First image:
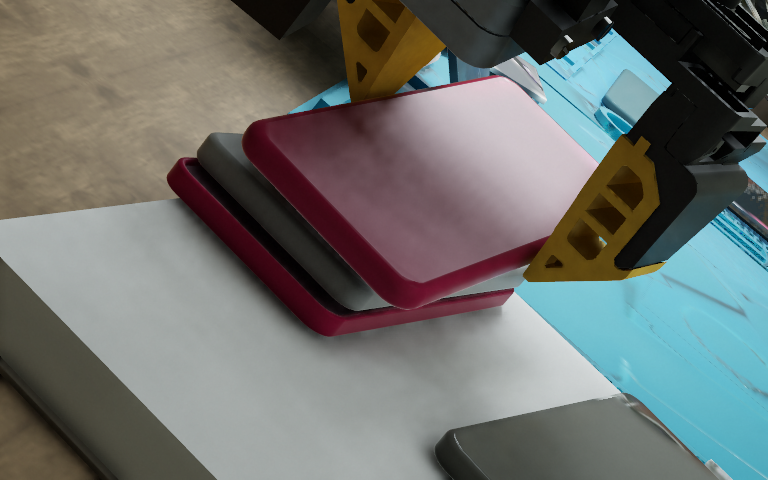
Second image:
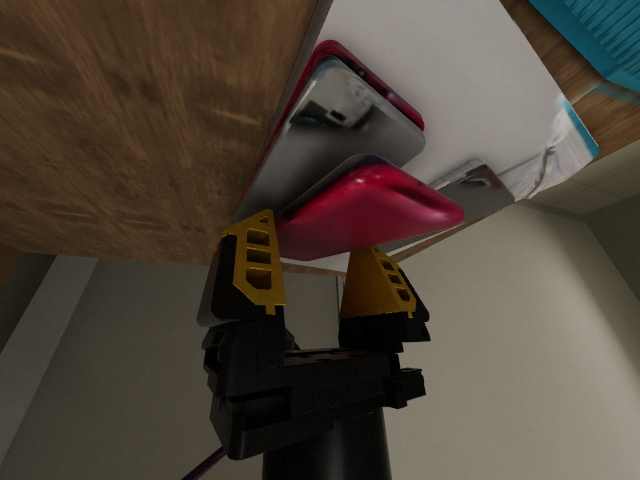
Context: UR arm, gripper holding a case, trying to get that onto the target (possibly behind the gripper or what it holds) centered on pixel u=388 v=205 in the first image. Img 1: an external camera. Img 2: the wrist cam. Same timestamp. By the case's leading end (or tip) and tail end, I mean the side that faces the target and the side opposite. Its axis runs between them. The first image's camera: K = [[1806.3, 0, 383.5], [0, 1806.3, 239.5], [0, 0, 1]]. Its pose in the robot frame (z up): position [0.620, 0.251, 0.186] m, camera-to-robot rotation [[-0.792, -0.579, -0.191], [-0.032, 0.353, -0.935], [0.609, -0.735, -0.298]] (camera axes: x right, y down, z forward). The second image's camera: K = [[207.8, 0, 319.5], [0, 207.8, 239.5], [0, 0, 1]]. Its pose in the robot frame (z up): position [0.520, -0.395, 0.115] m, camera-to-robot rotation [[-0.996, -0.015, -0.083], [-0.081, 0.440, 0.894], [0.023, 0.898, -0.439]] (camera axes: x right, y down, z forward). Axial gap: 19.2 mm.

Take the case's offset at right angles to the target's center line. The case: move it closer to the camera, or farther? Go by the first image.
Farther
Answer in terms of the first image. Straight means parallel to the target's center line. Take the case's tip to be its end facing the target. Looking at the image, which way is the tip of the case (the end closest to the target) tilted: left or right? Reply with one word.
right
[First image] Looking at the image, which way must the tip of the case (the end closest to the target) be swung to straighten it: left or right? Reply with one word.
left
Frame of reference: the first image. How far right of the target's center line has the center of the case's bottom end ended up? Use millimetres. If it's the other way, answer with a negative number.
11.3
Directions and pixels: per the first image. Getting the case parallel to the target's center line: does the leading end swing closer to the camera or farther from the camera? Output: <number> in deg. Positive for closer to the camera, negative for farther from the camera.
11
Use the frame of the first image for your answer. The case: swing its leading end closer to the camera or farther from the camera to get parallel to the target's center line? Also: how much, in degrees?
Closer, 11°
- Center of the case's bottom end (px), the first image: (449, 188)
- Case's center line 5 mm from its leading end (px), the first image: (458, 177)
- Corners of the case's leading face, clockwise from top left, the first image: (228, 143), (491, 89), (631, 226), (395, 318)
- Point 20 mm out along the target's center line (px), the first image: (427, 158)
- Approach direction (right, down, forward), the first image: [-0.61, 0.73, 0.30]
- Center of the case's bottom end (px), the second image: (319, 229)
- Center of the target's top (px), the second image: (306, 196)
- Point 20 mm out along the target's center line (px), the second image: (306, 221)
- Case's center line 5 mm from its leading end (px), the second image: (319, 236)
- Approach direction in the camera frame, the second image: [-0.02, -0.90, 0.44]
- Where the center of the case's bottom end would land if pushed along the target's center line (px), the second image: (319, 206)
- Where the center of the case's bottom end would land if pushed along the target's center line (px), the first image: (411, 235)
